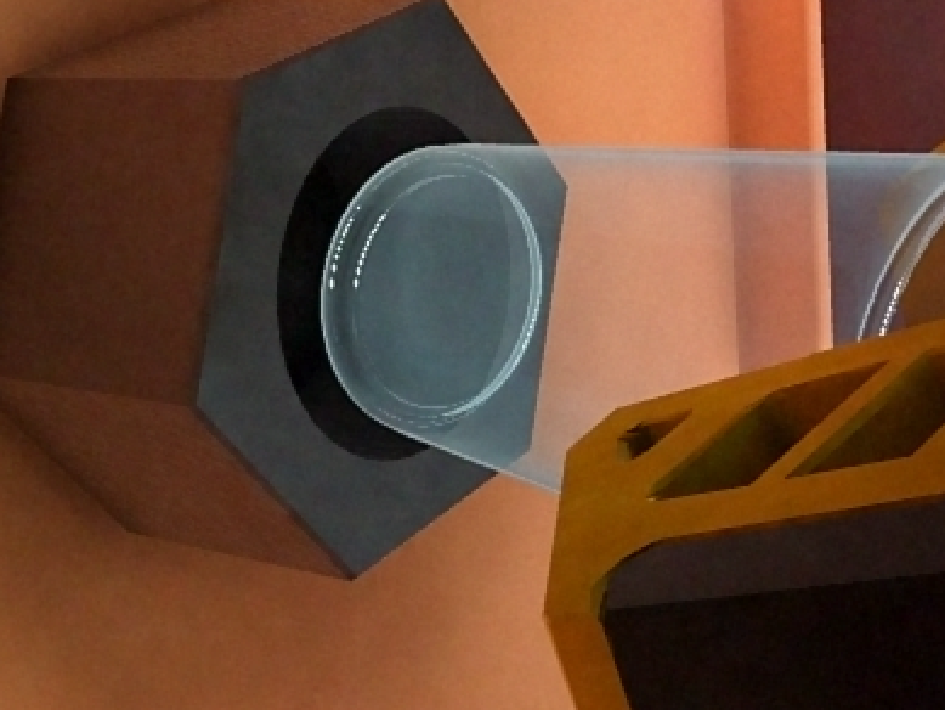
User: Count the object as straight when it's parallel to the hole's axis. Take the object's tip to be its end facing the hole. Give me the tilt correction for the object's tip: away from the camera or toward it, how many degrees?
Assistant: Toward the camera, 9°
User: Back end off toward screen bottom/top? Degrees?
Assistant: Toward screen bottom, 4°
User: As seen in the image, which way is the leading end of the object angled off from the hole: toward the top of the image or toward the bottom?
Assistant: top
